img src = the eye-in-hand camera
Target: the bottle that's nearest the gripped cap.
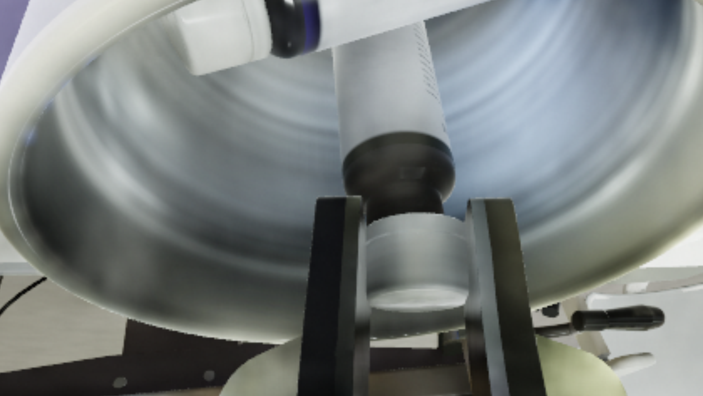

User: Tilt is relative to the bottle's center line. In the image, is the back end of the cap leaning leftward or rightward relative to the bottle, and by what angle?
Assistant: Leftward, 7°

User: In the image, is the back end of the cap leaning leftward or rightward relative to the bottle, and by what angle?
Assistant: Leftward, 7°

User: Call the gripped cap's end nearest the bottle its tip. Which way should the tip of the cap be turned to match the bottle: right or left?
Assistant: Left

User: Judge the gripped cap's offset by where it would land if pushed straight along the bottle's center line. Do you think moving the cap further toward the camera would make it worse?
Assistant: Yes

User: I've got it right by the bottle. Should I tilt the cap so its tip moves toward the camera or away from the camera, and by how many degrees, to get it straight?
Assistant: Tip away from the camera, 5°

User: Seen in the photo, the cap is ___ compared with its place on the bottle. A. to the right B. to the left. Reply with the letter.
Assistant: A

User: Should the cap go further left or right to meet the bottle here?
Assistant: left
